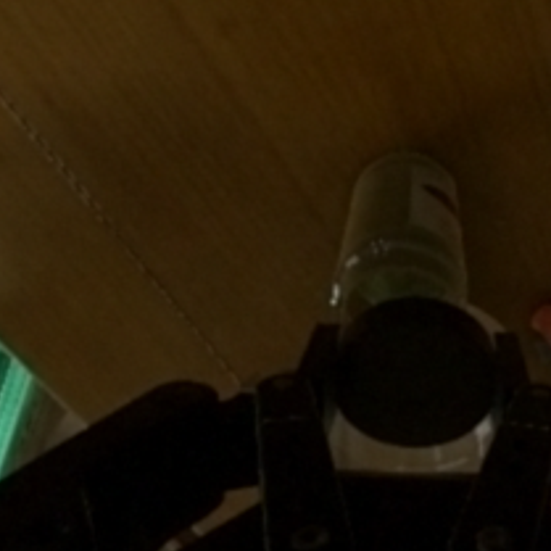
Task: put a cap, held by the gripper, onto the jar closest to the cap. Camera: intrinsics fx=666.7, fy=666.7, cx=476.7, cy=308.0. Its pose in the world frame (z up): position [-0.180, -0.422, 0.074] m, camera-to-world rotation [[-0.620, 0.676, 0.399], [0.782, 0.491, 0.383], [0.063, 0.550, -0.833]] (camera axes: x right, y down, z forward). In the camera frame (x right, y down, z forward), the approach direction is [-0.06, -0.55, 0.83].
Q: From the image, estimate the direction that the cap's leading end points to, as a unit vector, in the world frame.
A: [-0.03, 0.01, -1.00]
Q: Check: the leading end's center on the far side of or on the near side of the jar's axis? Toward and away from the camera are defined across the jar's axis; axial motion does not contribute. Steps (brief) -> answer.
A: Leading end at (416, 362), jar at (399, 322)
Gap along the axis ≈ 16.1 mm
Pushed straight on, it lands at (417, 328)
Its miss has a component of 5.9 px to the far side
Scale that way ≈ 2.77 px/mm
Offset = 5.9 / 2.77 = 2.1 mm
So: Far side
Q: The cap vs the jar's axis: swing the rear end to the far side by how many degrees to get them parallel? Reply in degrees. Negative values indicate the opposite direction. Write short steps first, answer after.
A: Leading end at (416, 362)
10 mm back along its center line: (415, 385)
If it were straight, that would be at (416, 385)
The difference has a component of 0.6 px to the far side
At about 2.92 px/mm, that's 0.6 / 2.92 = 0.2 mm
Its rear end leans asin(0.2 / 10) = 1° that way, so its leading end points to the near side
So: -1
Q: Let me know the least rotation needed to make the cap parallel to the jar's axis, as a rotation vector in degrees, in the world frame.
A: [-1, -2, 0]
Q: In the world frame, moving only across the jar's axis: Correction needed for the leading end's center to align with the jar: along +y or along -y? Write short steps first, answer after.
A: Move right ≈ -5.4 mm, along [-0.55, 0.84, 0.00]
Move to the far side ≈ -2.1 mm, along [0.84, 0.55, 0.00]
y: -5.4 × 0.84 + -2.1 × 0.55 = -5.7 mm
So: -y
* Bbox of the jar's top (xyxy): [332, 265, 463, 372]
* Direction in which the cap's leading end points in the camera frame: [-0.04, -0.57, 0.82]
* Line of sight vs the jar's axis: 35°
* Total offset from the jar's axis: 5.8 mm
